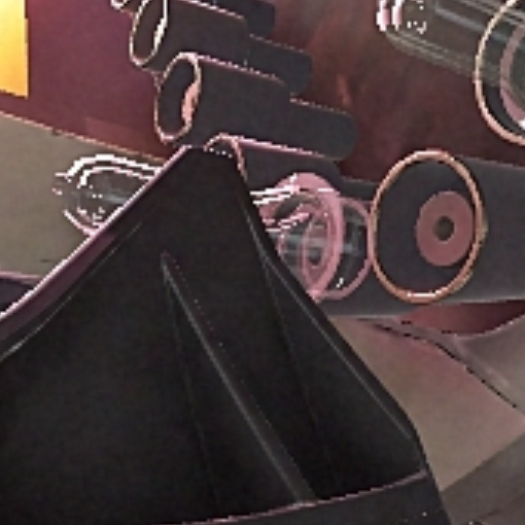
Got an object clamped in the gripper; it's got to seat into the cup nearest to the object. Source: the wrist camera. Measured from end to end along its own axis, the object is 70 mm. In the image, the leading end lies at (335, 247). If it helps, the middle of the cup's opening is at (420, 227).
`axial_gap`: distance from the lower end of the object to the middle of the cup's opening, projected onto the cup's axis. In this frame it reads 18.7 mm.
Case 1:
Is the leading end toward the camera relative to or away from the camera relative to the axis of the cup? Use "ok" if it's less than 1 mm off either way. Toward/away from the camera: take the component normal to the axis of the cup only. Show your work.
Leading end at (335, 247), cup at (420, 227)
Gap along the axis ≈ 18.7 mm
Pushed straight in, it lands at (390, 251)
Its miss has a component of 27.4 px away from the camera
Scale that way ≈ 2.9 px/mm
Offset = 27.4 / 2.9 = 9.4 mm
Answer: Away
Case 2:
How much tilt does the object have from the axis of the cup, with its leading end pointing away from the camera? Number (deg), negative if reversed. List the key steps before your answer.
Leading end at (335, 247)
50 mm back along its center line: (149, 208)
If it were straight, that would be at (143, 225)
The difference has a component of 2.3 px toward the camera
At about 2.15 px/mm, that's 2.3 / 2.15 = 1.1 mm
Its tail end leans asin(1.1 / 50) = 1° that way, so its leading end points away from the camera
Answer: 1
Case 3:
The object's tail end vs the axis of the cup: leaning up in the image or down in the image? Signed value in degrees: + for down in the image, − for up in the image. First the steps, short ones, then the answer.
Leading end at (335, 247)
50 mm back along its center line: (149, 208)
If it were straight, that would be at (143, 225)
The difference has a component of 17.6 px up in the image
At about 4.97 px/mm, that's 17.6 / 4.97 = 3.5 mm
Its tail end leans asin(3.5 / 50) = 4° that way, so its leading end points down in the image
Answer: -4
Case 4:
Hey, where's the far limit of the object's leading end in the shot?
(302, 243)
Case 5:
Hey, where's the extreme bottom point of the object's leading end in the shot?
(326, 299)
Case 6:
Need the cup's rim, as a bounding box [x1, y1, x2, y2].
[372, 160, 475, 294]
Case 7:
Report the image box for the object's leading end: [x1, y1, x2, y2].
[301, 196, 374, 299]
